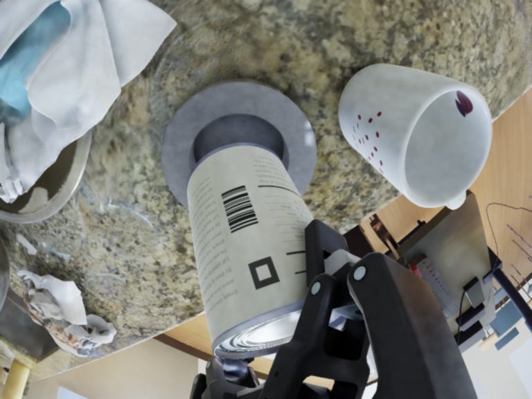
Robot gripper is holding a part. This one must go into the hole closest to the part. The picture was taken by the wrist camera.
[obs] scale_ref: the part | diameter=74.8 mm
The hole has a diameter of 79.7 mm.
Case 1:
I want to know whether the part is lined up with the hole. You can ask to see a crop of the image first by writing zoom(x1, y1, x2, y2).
zoom(20, 69, 350, 399)
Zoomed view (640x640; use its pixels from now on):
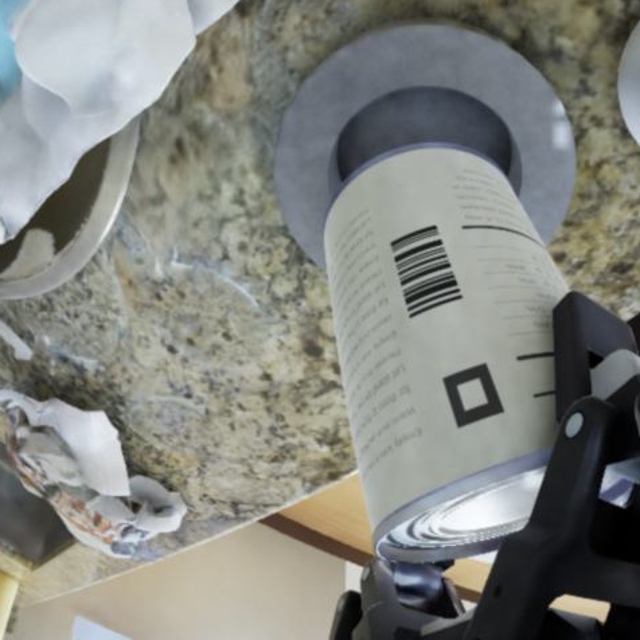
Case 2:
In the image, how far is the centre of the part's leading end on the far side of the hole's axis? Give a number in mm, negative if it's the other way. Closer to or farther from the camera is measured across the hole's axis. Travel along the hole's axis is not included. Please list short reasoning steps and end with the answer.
Leading end at (421, 227), hole at (425, 181)
Gap along the axis ≈ 20.7 mm
Pushed straight in, it lands at (420, 203)
Its miss has a component of 21.2 px away from the camera
Scale that way ≈ 2.2 px/mm
Offset = 21.2 / 2.2 = 9.6 mm
Answer: 9.6
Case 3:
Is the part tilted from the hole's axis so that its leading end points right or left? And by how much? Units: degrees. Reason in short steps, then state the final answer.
Leading end at (421, 227)
50 mm back along its center line: (455, 330)
If it were straight, that would be at (423, 310)
The difference has a component of 31.5 px right
At about 3.3 px/mm, that's 31.5 / 3.3 = 9.5 mm
Its rear end leans asin(9.5 / 50) = 11° that way, so its leading end points left
Answer: Left, 11°
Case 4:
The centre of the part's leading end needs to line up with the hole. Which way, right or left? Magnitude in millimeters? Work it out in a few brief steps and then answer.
Leading end at (421, 227), hole at (425, 181)
Gap along the axis ≈ 20.7 mm
Pushed straight in, it lands at (420, 203)
Its miss has a component of 5.4 px left
Scale that way ≈ 2.44 px/mm
Offset = 5.4 / 2.44 = 2.2 mm
Answer: Right, 2.2 mm
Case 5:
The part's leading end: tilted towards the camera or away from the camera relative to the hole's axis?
Towards
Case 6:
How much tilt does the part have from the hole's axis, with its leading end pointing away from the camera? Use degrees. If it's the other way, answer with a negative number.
-12
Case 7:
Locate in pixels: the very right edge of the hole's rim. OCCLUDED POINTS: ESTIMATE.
(522, 179)
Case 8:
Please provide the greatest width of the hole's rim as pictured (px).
194 px
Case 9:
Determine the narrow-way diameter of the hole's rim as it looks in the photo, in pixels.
177 px
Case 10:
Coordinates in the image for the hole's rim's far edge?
(428, 264)
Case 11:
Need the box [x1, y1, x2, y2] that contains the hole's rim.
[328, 85, 522, 263]
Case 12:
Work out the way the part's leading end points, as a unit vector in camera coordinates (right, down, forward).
[-0.29, -0.68, 0.68]
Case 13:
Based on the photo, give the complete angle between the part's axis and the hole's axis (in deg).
16°
